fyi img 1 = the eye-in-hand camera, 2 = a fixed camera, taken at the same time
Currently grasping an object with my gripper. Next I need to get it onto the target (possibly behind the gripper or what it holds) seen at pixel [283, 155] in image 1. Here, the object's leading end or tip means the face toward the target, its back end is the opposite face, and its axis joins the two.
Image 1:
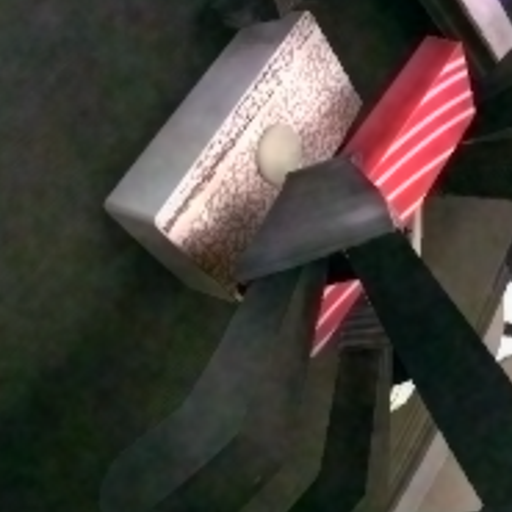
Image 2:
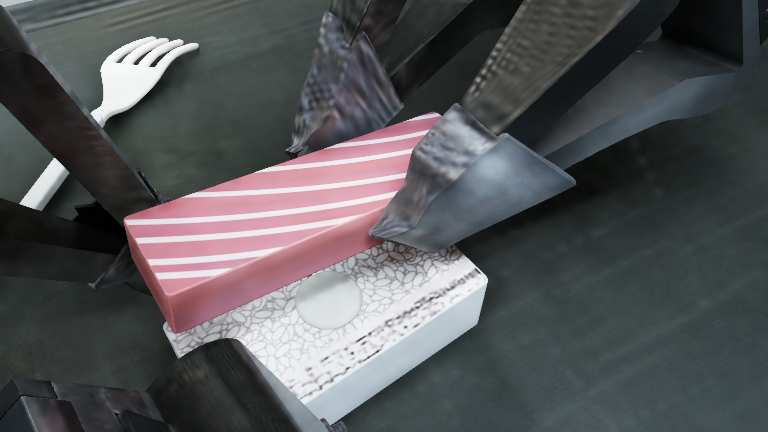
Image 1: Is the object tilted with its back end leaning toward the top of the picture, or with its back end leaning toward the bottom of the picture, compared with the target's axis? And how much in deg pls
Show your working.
Leading end at (358, 181)
10 mm back along its center line: (396, 194)
If it were straight, that would be at (396, 185)
The difference has a component of 9.3 px toward the bottom of the picture
At about 4.57 px/mm, that's 9.3 / 4.57 = 2.0 mm
Its back end leans asin(2.0 / 10) = 12° that way, so its leading end points toward the top of the picture
Answer: down, 12 degrees

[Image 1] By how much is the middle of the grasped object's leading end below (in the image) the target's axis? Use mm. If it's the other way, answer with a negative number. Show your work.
Leading end at (358, 181), target at (283, 155)
Gap along the axis ≈ 22.0 mm
Pushed straight on, it lands at (284, 173)
Its miss has a component of 17.5 px toward the bottom of the picture
Scale that way ≈ 4.04 px/mm
Offset = 17.5 / 4.04 = 4.3 mm
Answer: 4.3
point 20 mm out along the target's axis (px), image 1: (350, 161)
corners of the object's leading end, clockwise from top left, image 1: (427, 33), (444, 103), (279, 341), (233, 287)
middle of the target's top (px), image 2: (328, 296)
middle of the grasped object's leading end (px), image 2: (325, 222)
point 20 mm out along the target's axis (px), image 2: (323, 245)
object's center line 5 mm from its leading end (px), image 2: (324, 204)
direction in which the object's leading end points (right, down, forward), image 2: [-0.02, 0.78, 0.62]
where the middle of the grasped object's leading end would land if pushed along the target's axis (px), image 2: (330, 280)

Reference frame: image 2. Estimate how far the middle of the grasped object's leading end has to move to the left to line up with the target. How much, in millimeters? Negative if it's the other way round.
0.9

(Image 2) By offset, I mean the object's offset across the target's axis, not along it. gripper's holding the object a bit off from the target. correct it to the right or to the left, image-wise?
to the left
